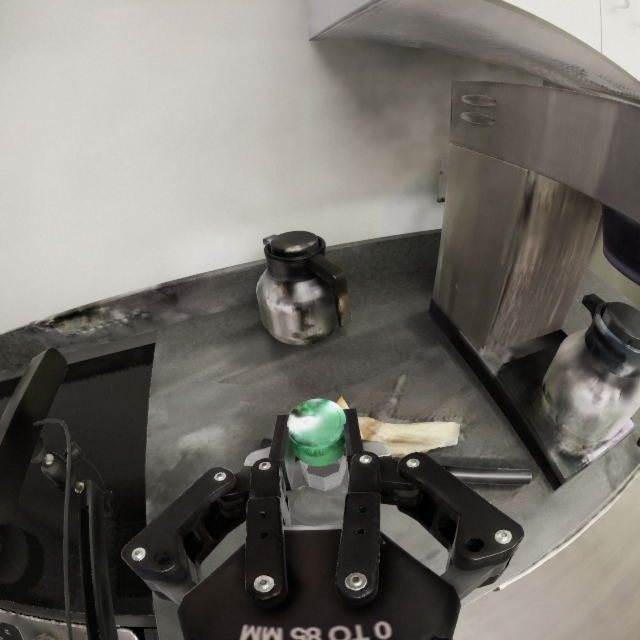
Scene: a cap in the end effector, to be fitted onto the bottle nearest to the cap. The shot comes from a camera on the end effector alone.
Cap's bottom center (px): [320, 442]
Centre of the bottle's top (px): [322, 459]
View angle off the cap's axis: 32.3°
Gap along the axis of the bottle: 10 mm
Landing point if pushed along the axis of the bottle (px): [321, 450]
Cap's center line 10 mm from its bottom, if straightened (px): [319, 432]
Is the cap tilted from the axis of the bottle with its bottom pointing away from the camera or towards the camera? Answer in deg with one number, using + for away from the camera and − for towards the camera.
-1.4
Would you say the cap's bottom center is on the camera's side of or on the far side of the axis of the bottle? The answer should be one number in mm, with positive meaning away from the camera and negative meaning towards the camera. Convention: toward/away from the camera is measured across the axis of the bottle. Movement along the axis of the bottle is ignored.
6
